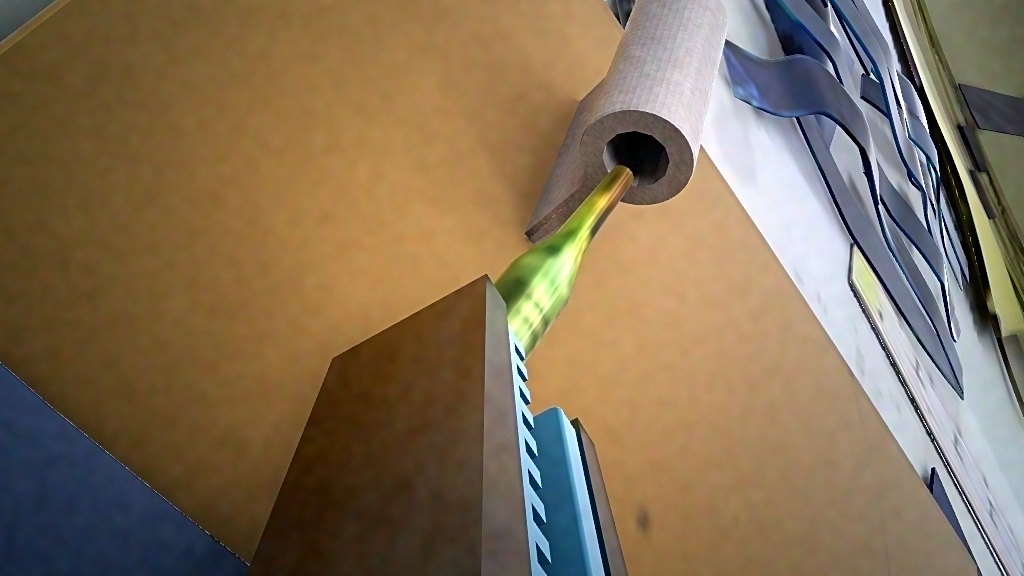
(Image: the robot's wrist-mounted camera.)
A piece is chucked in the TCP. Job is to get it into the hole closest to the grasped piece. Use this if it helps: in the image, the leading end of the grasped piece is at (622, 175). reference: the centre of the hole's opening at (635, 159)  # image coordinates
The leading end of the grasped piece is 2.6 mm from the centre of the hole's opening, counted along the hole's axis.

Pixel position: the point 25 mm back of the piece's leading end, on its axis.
(539, 282)
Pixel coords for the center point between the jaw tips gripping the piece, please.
(466, 407)
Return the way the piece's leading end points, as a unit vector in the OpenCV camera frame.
[0.46, -0.57, 0.68]
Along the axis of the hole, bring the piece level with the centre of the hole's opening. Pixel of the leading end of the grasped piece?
(626, 164)
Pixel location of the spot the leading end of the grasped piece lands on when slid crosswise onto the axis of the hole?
(632, 170)
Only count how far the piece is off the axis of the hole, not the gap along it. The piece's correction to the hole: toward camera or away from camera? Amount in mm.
Toward camera, 1.3 mm.
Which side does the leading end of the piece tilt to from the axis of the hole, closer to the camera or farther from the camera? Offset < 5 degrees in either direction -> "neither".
neither
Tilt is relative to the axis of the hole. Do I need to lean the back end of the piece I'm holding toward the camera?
No.
